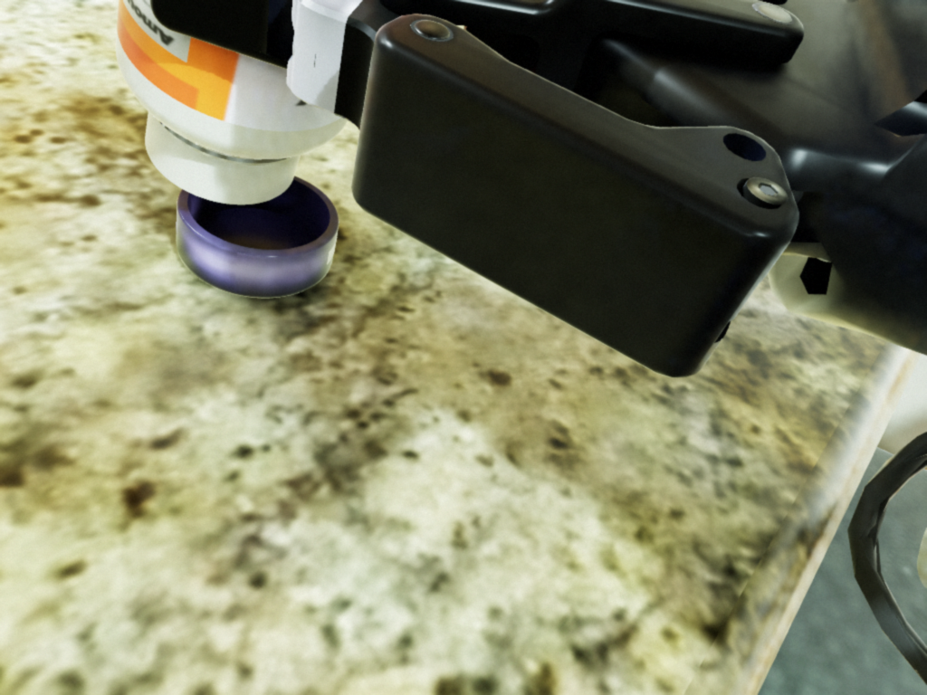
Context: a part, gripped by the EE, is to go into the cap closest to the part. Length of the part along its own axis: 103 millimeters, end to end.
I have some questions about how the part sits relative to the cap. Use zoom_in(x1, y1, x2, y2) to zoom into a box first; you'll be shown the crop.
zoom_in(0, 0, 410, 410)
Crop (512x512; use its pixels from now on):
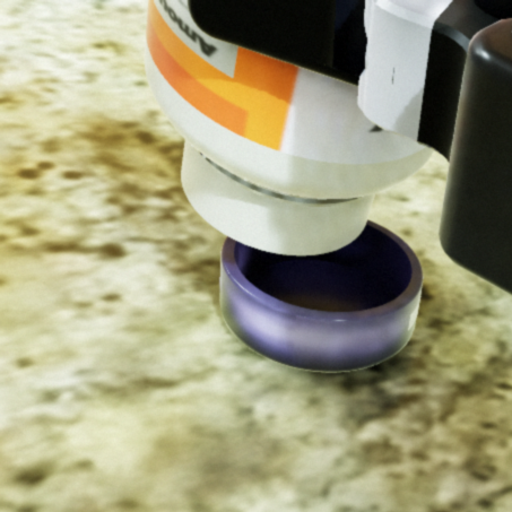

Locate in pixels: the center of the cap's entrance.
(325, 259)

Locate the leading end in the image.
(278, 190)

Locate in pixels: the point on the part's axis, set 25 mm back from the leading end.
(302, 80)

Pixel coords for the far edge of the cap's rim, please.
(327, 213)

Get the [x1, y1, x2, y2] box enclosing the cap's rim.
[233, 212, 411, 311]

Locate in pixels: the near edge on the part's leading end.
(269, 252)

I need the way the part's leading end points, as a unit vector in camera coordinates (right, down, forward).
[-0.38, 0.59, 0.71]

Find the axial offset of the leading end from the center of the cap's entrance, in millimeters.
13.9 mm

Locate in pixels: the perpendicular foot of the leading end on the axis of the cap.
(331, 199)

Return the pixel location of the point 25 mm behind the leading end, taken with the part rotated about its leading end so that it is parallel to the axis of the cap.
(285, 64)

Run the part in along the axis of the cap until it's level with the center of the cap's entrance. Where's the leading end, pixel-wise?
(274, 252)

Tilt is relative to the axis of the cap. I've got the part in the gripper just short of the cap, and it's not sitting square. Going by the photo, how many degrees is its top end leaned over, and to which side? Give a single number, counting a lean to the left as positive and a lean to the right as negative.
-7°

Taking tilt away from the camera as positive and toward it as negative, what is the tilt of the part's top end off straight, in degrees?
-9°
